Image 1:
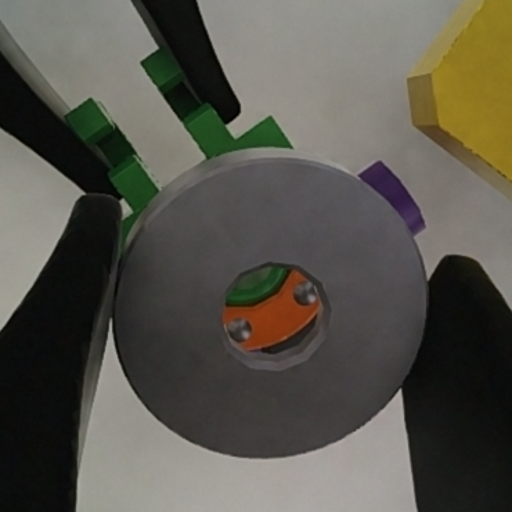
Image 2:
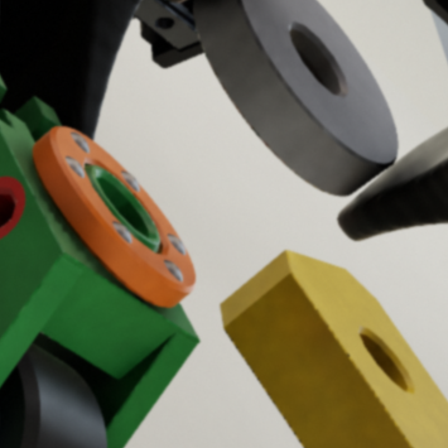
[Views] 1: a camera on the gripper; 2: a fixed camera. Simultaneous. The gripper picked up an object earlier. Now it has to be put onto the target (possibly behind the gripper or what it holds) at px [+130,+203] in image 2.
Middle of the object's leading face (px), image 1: (264, 294)
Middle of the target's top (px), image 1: (241, 255)
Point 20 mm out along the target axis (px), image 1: (249, 269)
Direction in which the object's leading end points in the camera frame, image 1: [-0.12, -0.27, 0.96]
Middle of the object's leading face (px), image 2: (274, 92)
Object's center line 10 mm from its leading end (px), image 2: (316, 61)
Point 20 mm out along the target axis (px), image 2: (210, 135)
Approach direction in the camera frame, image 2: [-0.74, 0.63, 0.22]
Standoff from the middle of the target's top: 3.5 cm
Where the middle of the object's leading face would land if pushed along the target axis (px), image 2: (134, 211)
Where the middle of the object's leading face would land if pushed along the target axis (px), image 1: (247, 263)

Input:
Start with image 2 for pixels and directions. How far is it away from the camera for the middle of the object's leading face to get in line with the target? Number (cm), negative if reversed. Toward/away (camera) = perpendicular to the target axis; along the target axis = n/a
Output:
0.1

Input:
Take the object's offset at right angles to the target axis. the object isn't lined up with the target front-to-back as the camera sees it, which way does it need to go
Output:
back, away from the camera

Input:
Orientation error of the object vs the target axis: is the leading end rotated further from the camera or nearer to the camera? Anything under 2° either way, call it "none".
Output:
Further

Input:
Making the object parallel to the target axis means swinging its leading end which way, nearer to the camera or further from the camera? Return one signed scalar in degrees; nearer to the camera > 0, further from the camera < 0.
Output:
7.9

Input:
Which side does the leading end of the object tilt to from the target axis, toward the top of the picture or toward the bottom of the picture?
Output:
Up

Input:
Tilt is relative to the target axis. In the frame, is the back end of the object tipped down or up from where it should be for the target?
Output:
down

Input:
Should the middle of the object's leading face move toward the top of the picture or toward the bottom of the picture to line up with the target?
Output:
Up

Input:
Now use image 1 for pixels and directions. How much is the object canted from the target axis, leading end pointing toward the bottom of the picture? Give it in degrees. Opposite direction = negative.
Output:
-8.5
